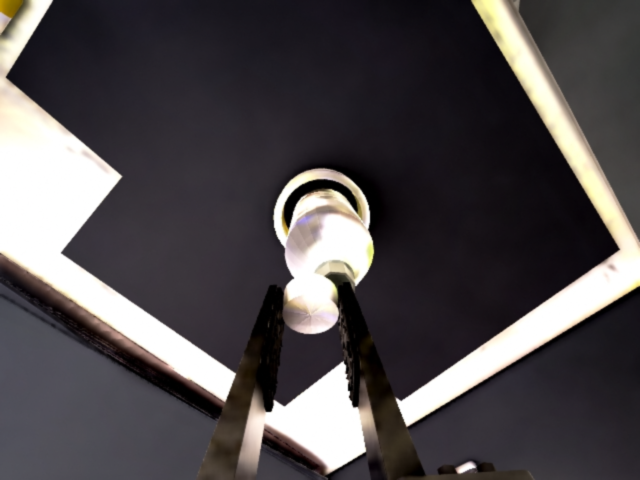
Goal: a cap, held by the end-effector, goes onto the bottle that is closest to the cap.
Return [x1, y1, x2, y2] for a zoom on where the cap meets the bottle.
[220, 230, 390, 400]
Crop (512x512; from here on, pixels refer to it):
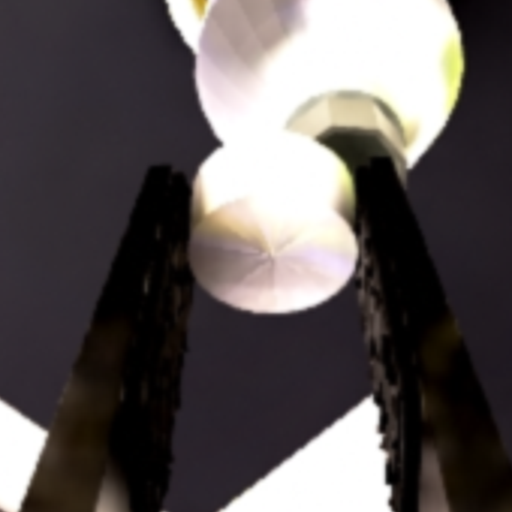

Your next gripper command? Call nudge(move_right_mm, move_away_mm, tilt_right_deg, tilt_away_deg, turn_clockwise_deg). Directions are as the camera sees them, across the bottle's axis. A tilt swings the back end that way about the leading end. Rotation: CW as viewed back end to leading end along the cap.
nudge(14.1, 3.1, 2, -12, 0)

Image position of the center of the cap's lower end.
(273,187)

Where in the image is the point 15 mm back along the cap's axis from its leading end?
(273,249)

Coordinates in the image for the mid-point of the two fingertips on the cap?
(273,222)

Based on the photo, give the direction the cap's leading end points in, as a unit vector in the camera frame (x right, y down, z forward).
[-0.02, -0.52, 0.85]

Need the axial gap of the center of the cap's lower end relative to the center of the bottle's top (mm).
6.0 mm

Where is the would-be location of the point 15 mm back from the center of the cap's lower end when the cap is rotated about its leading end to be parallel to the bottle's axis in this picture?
(273,235)

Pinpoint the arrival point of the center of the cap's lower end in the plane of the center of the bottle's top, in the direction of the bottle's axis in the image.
(273,170)
